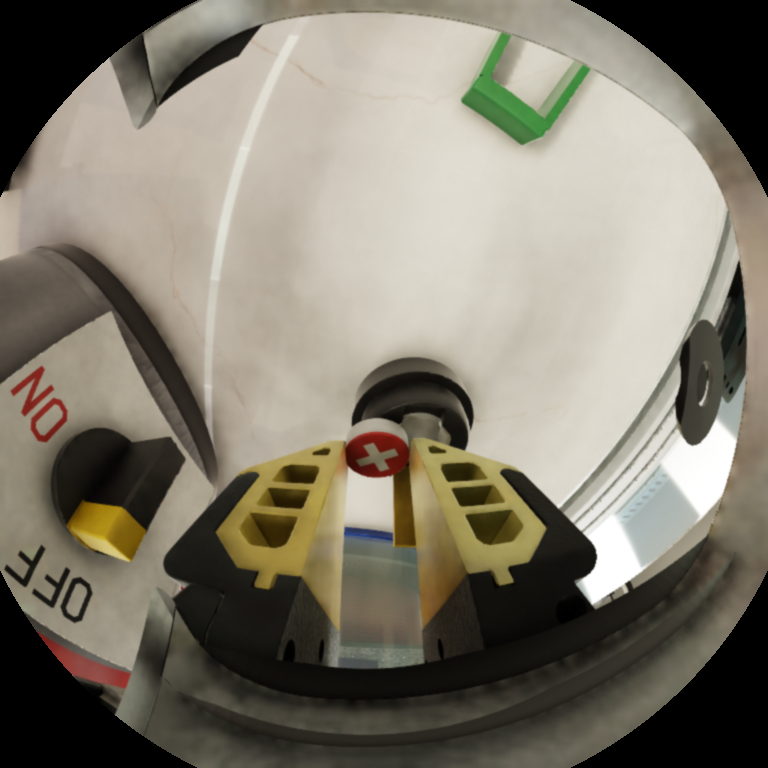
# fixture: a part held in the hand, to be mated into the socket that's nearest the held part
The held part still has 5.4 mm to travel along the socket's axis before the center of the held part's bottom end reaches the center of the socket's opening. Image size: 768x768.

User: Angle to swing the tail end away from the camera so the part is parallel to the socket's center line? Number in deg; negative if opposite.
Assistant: -2

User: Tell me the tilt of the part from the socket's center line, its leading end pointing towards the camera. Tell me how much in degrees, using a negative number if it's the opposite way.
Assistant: +2

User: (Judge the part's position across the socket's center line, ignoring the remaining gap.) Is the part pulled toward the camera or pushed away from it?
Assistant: pulled

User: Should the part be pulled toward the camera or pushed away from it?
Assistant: pushed

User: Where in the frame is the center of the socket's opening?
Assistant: [417, 442]

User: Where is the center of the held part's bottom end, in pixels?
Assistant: [376, 441]

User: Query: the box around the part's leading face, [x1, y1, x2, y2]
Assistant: [345, 417, 407, 462]

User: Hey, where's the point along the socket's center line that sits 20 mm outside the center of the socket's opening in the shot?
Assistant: [424, 481]

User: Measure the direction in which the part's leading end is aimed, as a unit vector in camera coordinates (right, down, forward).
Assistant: [-0.03, -0.54, 0.84]

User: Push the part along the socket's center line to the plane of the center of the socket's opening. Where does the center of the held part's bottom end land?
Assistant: [376, 431]
